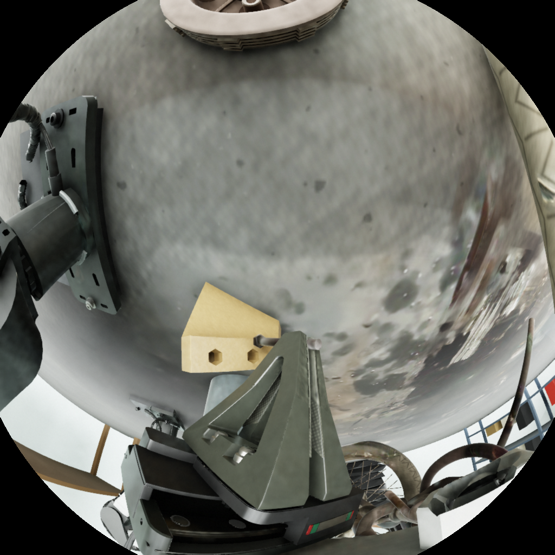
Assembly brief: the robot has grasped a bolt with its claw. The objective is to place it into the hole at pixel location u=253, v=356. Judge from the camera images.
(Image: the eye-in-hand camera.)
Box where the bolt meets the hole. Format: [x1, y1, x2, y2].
[200, 290, 300, 390]
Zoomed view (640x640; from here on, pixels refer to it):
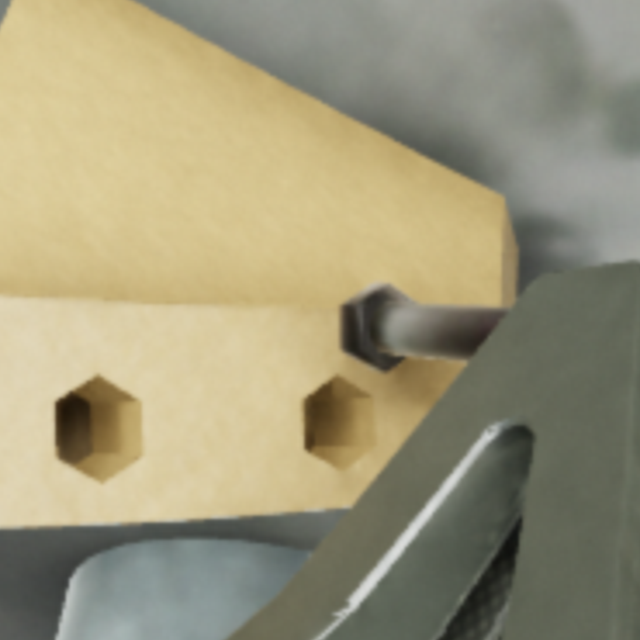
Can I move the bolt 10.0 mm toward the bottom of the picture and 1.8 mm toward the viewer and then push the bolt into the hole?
No. Tilt the bolt's tail end 6.9° toward the top of the picture and 4.7° away from the viewer, pivoting on its leading end. Then make that move, and guide it straight in.
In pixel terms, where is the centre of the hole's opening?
[339, 423]
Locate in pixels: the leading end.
[369, 326]
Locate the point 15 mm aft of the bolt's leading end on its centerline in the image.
[454, 332]
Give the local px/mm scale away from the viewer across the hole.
7.8
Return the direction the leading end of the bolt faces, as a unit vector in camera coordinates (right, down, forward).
[-0.61, 0.20, 0.77]
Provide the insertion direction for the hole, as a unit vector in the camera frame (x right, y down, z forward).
[-0.66, 0.30, 0.68]
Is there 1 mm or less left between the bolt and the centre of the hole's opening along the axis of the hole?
no
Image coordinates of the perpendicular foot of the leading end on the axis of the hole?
[364, 422]
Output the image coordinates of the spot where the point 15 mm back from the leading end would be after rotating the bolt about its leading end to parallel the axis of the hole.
[462, 313]
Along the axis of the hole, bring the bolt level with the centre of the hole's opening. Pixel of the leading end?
[344, 329]
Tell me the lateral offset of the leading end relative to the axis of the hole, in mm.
10.1 mm
